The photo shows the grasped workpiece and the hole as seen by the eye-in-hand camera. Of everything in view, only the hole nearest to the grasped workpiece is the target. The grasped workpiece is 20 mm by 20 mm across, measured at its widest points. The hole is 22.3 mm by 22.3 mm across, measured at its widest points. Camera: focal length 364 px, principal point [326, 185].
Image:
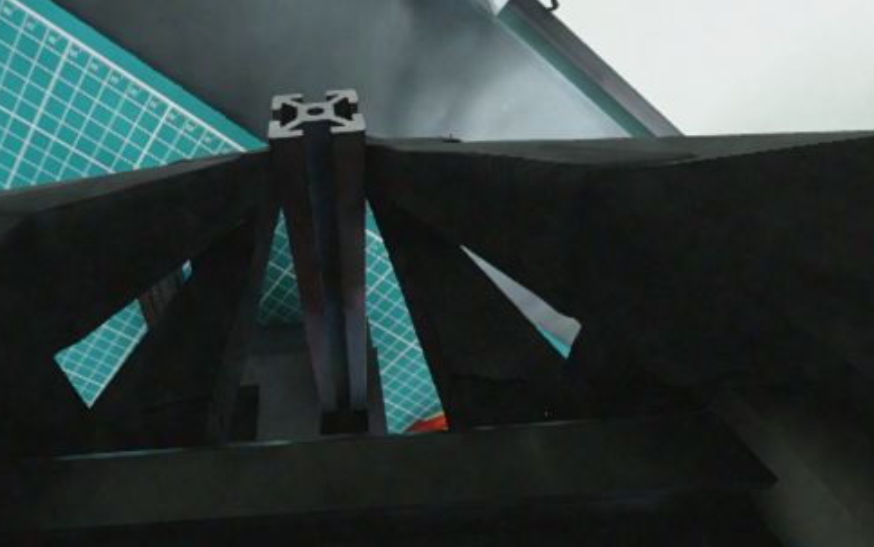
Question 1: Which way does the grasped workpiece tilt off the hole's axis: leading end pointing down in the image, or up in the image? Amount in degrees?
Down, 10 degrees
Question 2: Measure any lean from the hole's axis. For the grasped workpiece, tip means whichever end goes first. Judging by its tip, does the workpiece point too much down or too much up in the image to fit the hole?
down
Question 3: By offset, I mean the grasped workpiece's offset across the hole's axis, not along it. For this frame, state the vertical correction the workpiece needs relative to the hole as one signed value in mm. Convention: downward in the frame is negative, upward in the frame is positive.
-6.4 mm
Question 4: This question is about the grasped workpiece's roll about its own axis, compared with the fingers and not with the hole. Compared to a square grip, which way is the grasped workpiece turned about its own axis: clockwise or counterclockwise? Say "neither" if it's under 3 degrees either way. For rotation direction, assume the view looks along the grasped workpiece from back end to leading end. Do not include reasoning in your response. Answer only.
neither
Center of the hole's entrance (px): [342, 404]
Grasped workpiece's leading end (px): [342, 386]
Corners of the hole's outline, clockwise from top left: [317, 380], [363, 376], [369, 432], [319, 435]
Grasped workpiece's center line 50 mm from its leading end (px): [336, 328]
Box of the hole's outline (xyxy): [317, 376, 369, 435]
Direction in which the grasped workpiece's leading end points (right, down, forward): [0.07, 0.78, 0.62]
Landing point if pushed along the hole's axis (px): [342, 389]
